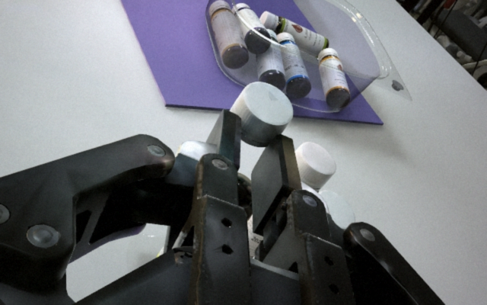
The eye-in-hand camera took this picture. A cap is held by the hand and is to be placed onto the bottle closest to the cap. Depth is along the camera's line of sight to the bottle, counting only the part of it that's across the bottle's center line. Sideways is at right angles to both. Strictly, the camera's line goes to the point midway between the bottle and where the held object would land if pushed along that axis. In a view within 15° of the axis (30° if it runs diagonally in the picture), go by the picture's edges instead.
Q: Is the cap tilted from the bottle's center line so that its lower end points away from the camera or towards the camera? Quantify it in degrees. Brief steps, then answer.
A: If it were straight, the cap would be seen about 57° from end-on
It's seen about 47° from end-on
Its top leans 57 - 47 = 10° towards the camera, so its lower end points away from the camera
Answer: away, 10 deg
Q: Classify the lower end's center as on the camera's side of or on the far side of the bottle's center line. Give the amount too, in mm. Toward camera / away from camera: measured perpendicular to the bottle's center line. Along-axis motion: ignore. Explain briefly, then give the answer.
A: Lower end at (253, 125), bottle at (240, 186)
Gap along the axis ≈ 27.1 mm
Pushed straight on, it lands at (222, 168)
Its miss has a component of 3.5 px away from the camera
Scale that way ≈ 1.53 px/mm
Offset = 3.5 / 1.53 = 2.3 mm
Answer: far side, 2.3 mm
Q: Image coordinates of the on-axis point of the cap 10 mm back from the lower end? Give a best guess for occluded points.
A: (264, 109)
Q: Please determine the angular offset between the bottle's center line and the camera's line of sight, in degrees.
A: 50 deg
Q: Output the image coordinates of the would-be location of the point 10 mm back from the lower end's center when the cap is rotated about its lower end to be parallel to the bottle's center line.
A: (265, 106)
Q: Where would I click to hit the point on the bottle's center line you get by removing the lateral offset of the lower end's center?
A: (272, 143)
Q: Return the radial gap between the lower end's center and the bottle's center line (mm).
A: 10.8 mm
